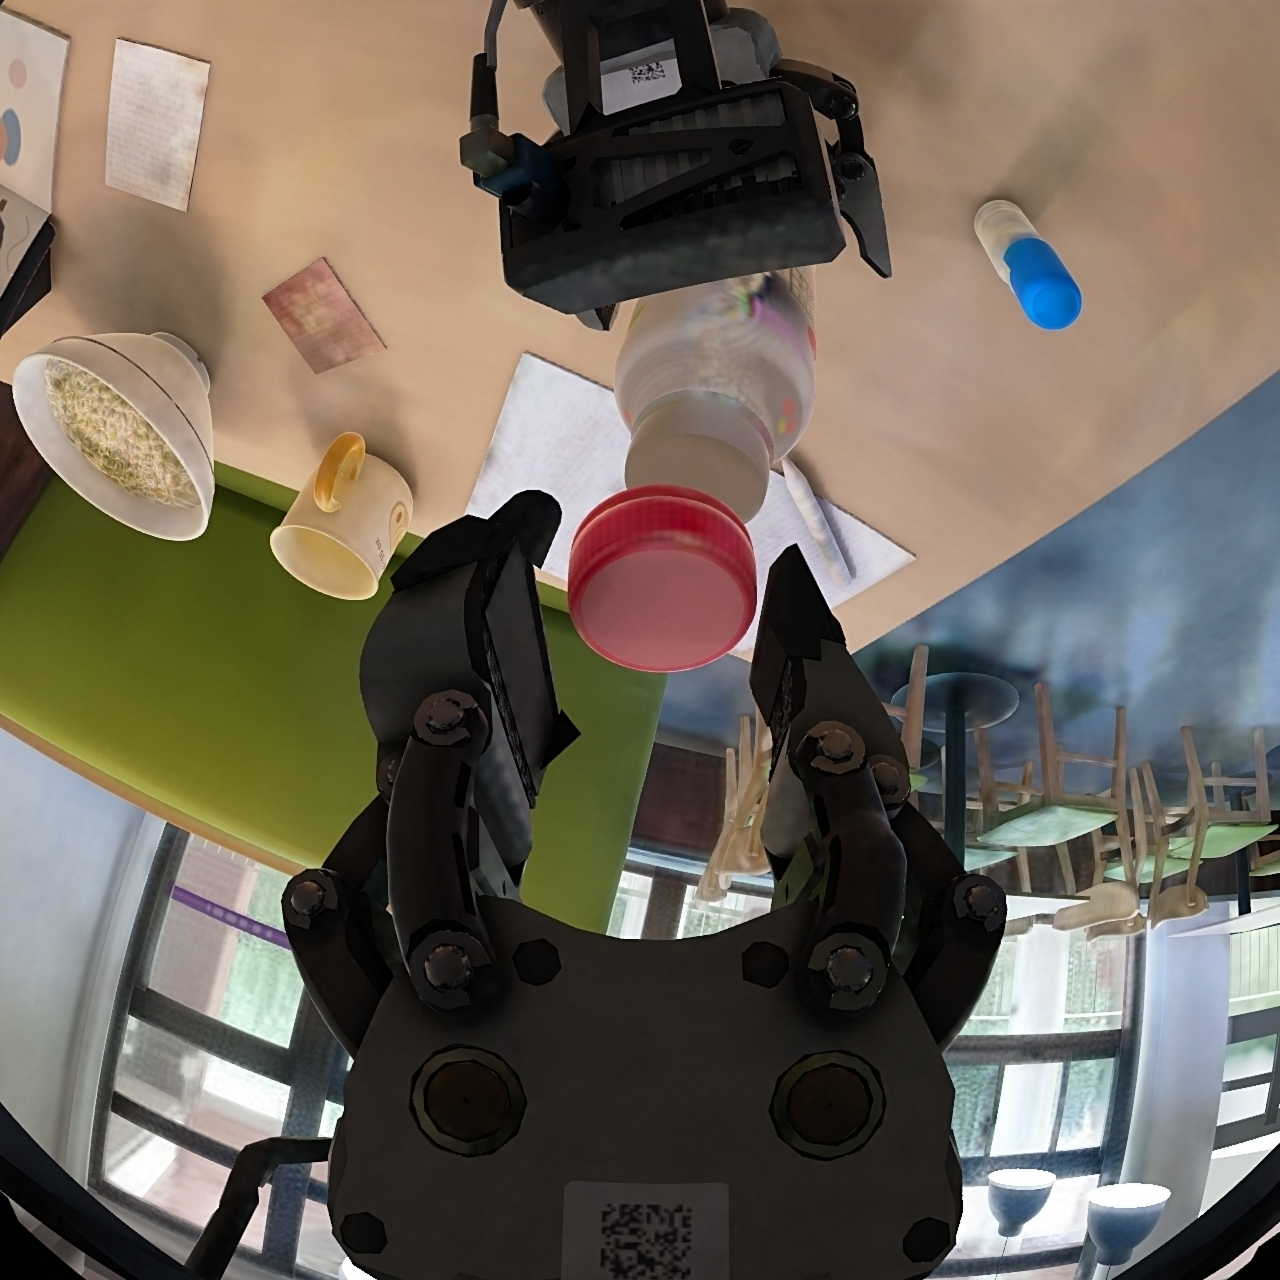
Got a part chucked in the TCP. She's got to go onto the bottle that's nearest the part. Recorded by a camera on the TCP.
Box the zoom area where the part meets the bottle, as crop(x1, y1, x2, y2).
crop(460, 350, 880, 770)
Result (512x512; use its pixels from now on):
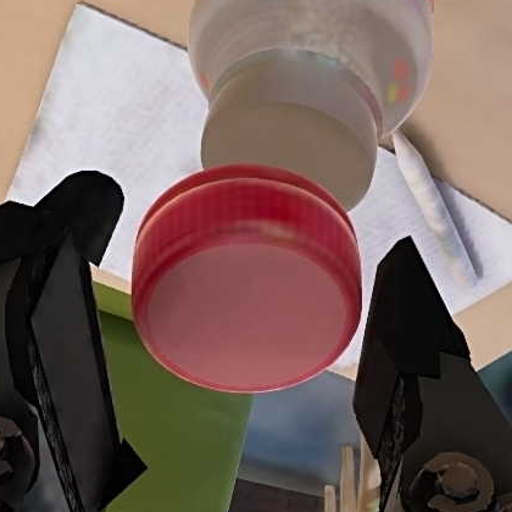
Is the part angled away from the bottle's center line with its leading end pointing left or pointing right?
Left
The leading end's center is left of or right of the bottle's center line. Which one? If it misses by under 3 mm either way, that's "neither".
Left
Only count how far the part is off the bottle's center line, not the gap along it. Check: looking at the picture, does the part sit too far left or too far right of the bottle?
Too far left
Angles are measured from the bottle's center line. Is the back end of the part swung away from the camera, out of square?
No
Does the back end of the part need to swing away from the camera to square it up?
Yes
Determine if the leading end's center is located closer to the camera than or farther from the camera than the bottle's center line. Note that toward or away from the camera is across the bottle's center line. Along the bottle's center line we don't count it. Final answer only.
Closer
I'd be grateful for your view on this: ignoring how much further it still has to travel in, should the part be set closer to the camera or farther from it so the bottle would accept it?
farther
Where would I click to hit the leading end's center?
(246, 256)
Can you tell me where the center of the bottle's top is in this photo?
(285, 167)
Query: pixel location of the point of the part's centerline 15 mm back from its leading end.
(246, 311)
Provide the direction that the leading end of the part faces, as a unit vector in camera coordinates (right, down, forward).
[0.02, -0.72, 0.69]
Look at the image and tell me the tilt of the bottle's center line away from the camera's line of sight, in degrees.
46.5°
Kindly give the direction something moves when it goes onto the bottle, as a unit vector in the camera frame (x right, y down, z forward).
[0.20, -0.85, 0.49]
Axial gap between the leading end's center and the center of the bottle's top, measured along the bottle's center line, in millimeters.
29 mm
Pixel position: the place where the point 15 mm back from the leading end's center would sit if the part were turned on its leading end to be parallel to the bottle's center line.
(231, 323)
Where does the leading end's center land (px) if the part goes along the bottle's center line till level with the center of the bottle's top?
(271, 147)
